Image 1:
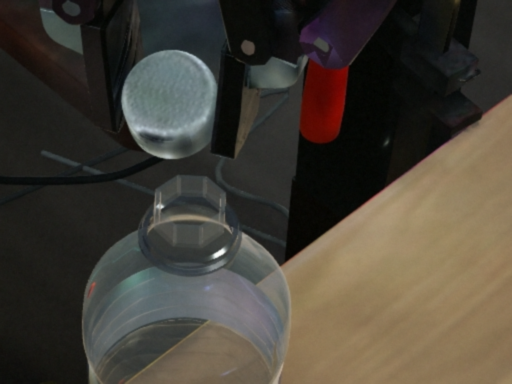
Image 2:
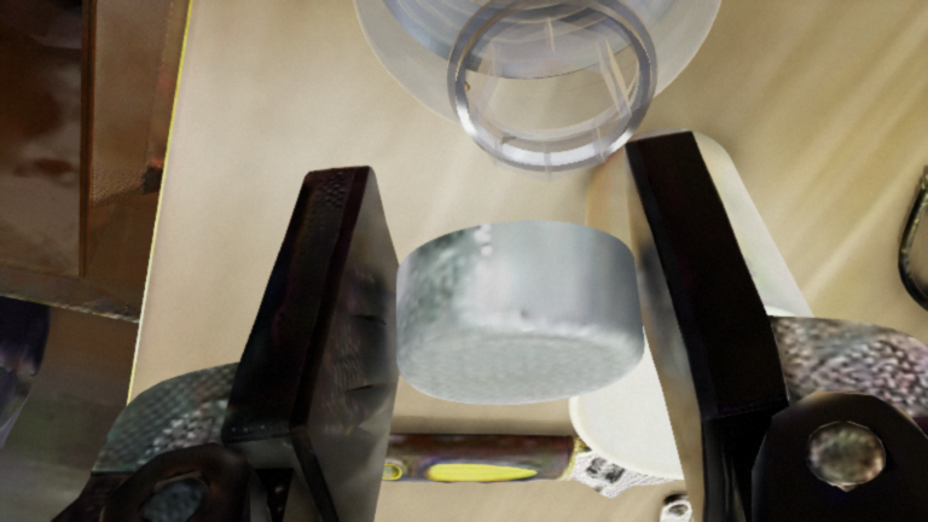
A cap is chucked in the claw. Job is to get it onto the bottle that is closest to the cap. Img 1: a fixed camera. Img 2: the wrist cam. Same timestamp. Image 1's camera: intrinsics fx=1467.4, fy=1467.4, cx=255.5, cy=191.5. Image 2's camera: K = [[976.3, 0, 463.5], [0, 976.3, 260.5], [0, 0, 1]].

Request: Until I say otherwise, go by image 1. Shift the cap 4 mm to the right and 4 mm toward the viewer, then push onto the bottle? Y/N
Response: No. Swing the cap's rear end 8 deg to the right and 22 deg away from the viewer, pivoting on its leading end. Then make that move, and guide it straight on.
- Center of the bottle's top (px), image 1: (190, 201)
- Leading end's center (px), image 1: (174, 112)
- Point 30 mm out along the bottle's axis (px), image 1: (190, 127)
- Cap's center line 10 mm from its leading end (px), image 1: (169, 98)
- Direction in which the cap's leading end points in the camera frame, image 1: [0.08, 0.34, 0.94]
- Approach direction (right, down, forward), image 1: [-0.04, 0.66, 0.75]
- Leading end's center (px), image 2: (515, 274)
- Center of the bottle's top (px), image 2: (550, 118)
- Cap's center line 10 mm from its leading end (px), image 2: (523, 362)
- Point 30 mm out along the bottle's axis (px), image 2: (566, 274)
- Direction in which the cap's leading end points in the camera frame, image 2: [-0.06, -0.91, 0.41]
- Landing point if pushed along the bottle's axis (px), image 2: (507, 110)
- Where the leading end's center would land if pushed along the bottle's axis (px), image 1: (174, 191)
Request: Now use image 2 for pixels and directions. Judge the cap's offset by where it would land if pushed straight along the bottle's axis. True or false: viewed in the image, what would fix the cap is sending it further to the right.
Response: True
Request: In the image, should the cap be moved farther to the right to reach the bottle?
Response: Yes
